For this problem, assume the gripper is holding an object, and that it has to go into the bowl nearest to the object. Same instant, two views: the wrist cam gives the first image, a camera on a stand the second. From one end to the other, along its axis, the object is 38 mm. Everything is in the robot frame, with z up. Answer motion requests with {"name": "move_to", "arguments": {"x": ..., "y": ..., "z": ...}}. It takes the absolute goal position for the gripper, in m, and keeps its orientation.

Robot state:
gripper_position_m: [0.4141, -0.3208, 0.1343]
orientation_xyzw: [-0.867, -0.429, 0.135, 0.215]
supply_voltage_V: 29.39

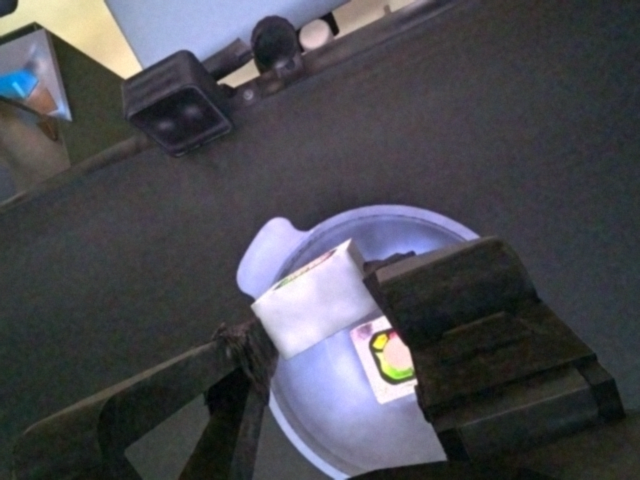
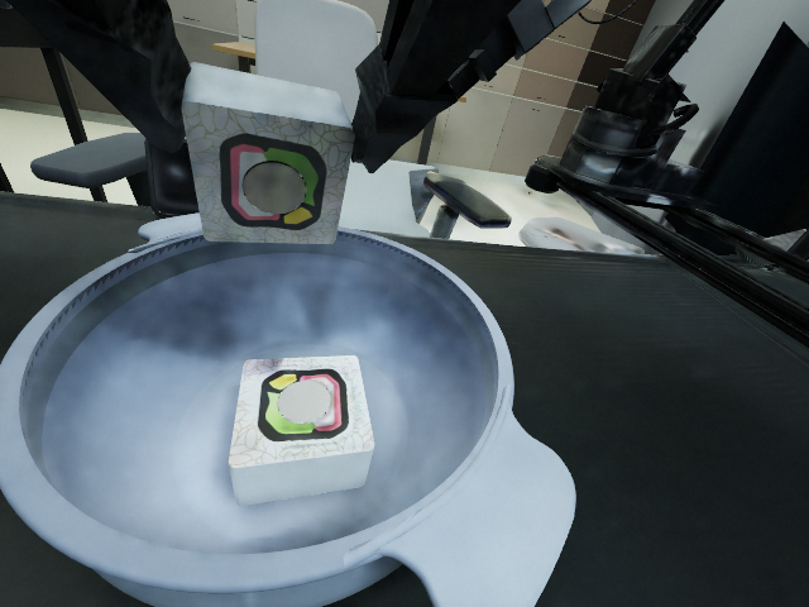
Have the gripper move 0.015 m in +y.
{"name": "move_to", "arguments": {"x": 0.4141, "y": -0.3058, "z": 0.1343}}
